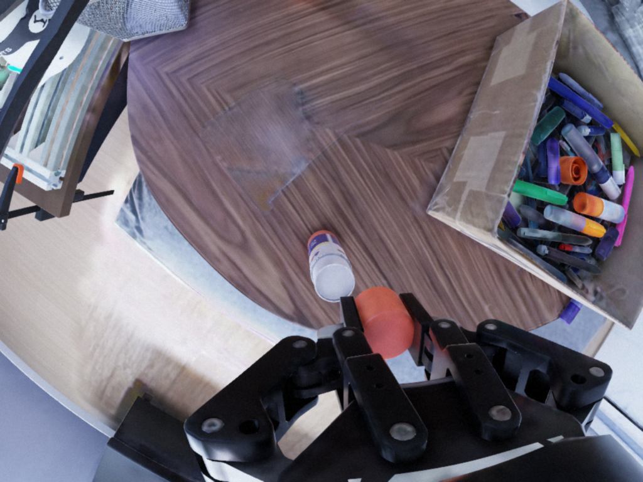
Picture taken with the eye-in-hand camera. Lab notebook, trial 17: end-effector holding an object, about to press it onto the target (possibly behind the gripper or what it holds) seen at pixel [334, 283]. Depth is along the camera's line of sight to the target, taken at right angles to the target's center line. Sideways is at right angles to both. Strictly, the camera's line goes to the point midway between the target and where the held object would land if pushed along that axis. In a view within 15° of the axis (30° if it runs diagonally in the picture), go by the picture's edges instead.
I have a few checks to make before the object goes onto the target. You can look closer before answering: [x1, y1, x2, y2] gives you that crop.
[270, 210, 430, 370]
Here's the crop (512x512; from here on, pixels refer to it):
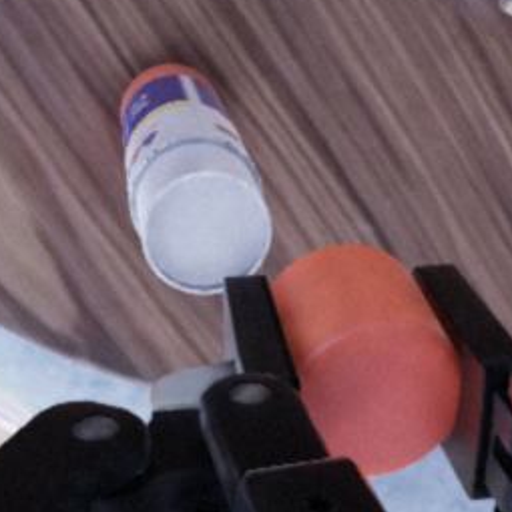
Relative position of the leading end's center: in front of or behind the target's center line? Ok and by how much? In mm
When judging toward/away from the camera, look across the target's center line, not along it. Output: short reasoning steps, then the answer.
Leading end at (340, 319), target at (206, 234)
Gap along the axis ≈ 28.2 mm
Pushed straight on, it lands at (306, 256)
Its miss has a component of 59.8 px away from the viewer
Scale that way ≈ 5.06 px/mm
Offset = 59.8 / 5.06 = 11.8 mm
Final answer: 11.8 mm behind
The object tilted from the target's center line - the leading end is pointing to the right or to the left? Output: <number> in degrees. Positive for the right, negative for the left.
2
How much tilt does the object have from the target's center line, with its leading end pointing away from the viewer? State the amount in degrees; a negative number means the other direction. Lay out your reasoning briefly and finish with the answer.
If it were straight, the object would be seen about 28° from end-on
It's seen about 32° from end-on
Its back end leans 32 - 28 = 4° away from the viewer, so its leading end points toward the viewer
Final answer: -4
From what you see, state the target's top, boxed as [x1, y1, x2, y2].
[141, 171, 271, 294]
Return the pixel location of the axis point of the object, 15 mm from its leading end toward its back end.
(360, 367)
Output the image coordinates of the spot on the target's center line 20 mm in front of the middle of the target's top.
(219, 275)
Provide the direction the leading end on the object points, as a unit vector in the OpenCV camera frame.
[-0.06, -0.29, 0.95]
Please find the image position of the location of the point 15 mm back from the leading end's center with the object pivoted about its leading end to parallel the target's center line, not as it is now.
(362, 360)
